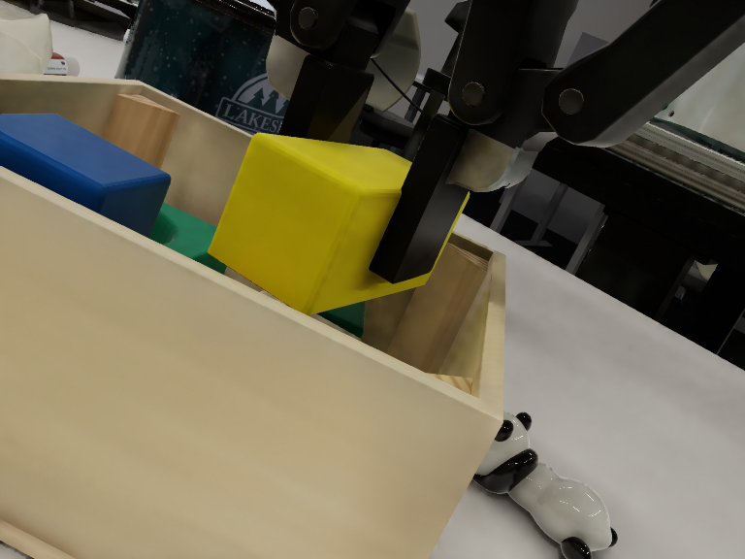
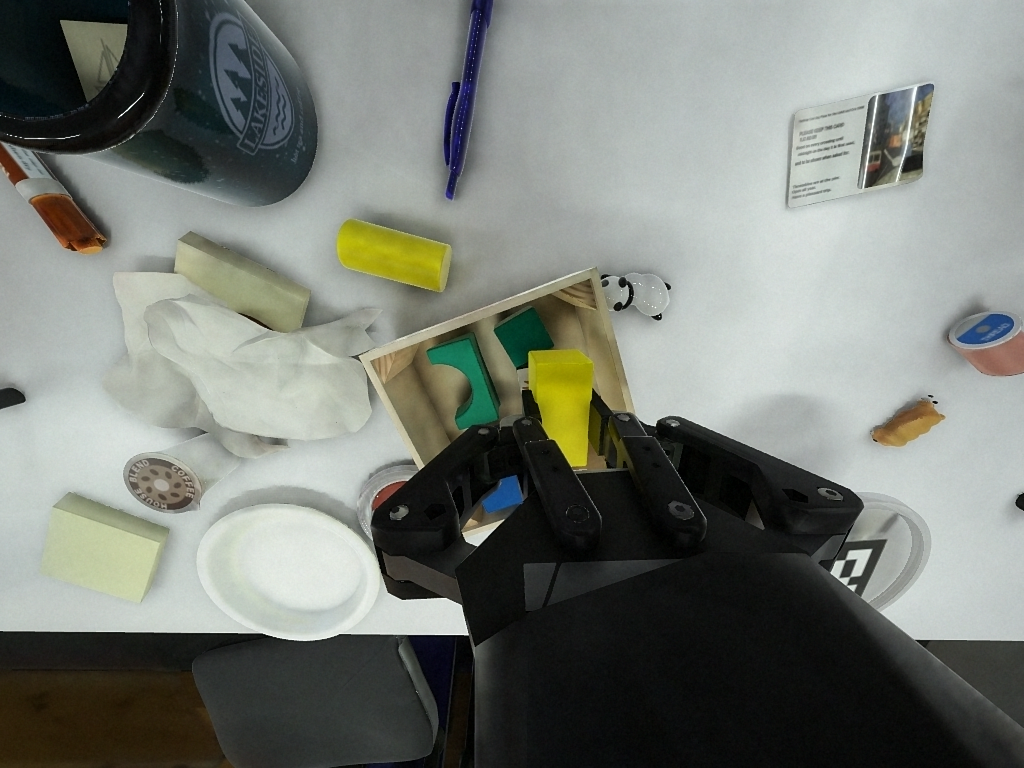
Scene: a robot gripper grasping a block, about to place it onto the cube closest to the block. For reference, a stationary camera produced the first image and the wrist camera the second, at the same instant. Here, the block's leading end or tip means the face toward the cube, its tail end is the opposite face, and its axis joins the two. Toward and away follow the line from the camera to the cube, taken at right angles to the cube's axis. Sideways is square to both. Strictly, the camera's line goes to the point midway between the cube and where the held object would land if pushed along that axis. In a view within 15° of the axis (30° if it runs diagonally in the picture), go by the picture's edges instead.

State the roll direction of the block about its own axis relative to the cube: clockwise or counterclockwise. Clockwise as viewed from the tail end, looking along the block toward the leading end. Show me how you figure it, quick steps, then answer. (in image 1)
Across its leading end, its midline runs from [282, 243] to [375, 300]
Matched to the cube, that would run from [277, 244] to [379, 298]
So it's rolled about 9° clockwise
Answer: Clockwise
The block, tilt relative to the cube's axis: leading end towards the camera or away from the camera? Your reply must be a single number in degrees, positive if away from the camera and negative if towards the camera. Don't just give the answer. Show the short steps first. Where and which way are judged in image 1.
Leading end at [327, 271]
20 mm back along its center line: [358, 196]
If it were straight, that would be at [360, 196]
The difference has a component of 0.5 px towards the camera
At about 0.79 px/mm, that's 0.5 / 0.79 = 0.6 mm
Its tail end leans asin(0.6 / 20) = 2° that way, so its leading end points away from the camera
Answer: 2
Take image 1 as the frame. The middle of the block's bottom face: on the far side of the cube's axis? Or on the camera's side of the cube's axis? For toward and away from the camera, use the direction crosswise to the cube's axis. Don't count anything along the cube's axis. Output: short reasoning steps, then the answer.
Image 1: leading end at [327, 271], cube at [293, 324]
Image 2: leading end at [552, 397], cube at [543, 387]
Let g be the gap along the axis, d the offset away from image 1's camera, and s the offset to the right in image 1
s ≈ 2.4 mm
In image 1 it looks 15.0 mm out along the axis: 0.93 g + 0.36 d = 15.0
In image 2 it looks 8.3 mm out along the axis: 0.34 g - 0.94 d - 0.06 s = 8.3
Solving: g = 17.2 mm, d = -2.8 mm
Answer: Camera's side
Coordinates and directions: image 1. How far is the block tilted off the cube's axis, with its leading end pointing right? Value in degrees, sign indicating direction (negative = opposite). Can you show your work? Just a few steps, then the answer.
Leading end at [327, 271]
20 mm back along its center line: [358, 196]
If it were straight, that would be at [360, 196]
The difference has a component of 1.8 px left
At about 4.26 px/mm, that's 1.8 / 4.26 = 0.4 mm
Its tail end leans asin(0.4 / 20) = 1° that way, so its leading end points right
Answer: 1
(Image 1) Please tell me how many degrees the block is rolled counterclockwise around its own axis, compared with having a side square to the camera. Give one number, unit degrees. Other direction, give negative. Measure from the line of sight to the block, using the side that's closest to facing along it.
-26
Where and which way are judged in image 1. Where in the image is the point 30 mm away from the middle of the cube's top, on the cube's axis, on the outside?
[339, 217]
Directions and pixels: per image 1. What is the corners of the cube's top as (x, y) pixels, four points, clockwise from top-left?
[212, 306], [269, 286], [365, 339], [322, 369]
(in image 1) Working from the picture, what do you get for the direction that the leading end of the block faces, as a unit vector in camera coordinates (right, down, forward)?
[-0.38, 0.87, 0.31]
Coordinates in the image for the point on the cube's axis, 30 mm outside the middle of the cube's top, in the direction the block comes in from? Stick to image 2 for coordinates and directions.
[550, 403]
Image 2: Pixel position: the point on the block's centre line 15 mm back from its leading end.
[556, 408]
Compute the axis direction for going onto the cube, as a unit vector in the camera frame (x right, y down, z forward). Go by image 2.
[-0.04, -0.30, 0.95]
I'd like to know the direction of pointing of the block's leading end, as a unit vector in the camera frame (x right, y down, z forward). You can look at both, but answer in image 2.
[-0.03, -0.33, 0.94]
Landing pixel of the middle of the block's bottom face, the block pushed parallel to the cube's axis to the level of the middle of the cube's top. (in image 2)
[548, 388]
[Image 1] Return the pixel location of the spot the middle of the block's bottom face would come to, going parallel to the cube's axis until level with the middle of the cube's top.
[300, 331]
